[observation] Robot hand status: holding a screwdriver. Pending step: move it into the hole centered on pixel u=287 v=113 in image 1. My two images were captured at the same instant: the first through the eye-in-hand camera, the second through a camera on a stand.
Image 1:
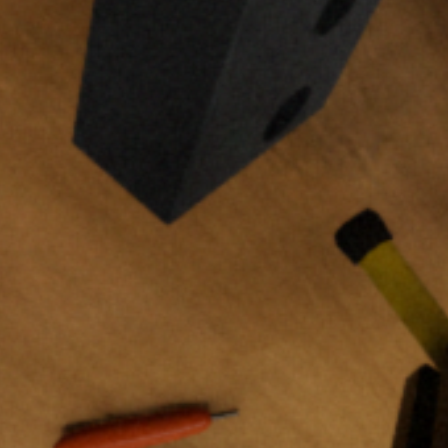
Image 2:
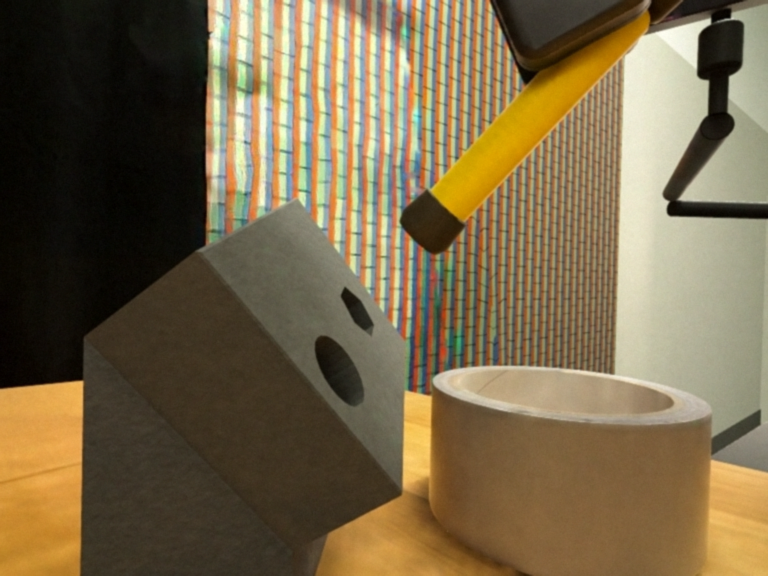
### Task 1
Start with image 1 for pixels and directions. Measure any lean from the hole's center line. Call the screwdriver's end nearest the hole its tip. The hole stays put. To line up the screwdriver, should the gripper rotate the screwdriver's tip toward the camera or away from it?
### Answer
Rotate the tip 7° toward the camera.
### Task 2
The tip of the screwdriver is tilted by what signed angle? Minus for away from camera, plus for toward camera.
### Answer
-7°
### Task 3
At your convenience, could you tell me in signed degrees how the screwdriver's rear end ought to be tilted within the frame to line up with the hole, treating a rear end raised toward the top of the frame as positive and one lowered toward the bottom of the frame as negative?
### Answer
+12°
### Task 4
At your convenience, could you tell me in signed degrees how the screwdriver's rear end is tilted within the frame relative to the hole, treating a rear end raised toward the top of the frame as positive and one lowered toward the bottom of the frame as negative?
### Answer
-12°
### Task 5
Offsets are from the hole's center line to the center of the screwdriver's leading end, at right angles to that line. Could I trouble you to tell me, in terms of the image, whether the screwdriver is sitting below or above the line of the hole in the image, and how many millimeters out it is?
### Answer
Below, 10.2 mm
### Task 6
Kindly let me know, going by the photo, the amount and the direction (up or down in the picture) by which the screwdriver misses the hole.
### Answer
Down, 10.2 mm
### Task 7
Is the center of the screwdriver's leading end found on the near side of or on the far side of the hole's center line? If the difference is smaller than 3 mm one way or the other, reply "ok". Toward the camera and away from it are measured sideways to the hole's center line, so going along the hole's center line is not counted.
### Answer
Near side
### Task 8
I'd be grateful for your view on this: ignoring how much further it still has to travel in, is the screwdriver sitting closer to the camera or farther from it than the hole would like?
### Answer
closer
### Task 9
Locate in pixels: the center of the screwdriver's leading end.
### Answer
(352, 222)
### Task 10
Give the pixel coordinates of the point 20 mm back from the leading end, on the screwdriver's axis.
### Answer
(403, 289)
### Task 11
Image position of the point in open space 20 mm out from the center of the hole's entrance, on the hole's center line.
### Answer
(345, 162)
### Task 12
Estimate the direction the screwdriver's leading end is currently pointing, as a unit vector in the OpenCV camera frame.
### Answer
[-0.60, -0.77, 0.21]
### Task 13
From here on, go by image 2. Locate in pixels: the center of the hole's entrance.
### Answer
(340, 370)
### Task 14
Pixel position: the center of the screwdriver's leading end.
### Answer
(418, 237)
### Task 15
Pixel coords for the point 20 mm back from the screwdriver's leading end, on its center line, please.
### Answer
(487, 164)
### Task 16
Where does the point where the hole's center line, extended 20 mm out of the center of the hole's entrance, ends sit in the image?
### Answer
(411, 326)
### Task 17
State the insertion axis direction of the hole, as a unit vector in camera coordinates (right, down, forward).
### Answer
[-0.81, 0.53, 0.23]
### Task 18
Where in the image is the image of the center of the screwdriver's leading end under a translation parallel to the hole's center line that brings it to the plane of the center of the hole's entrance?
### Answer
(300, 316)
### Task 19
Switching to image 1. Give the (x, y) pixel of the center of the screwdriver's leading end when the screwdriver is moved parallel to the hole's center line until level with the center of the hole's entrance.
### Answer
(251, 137)
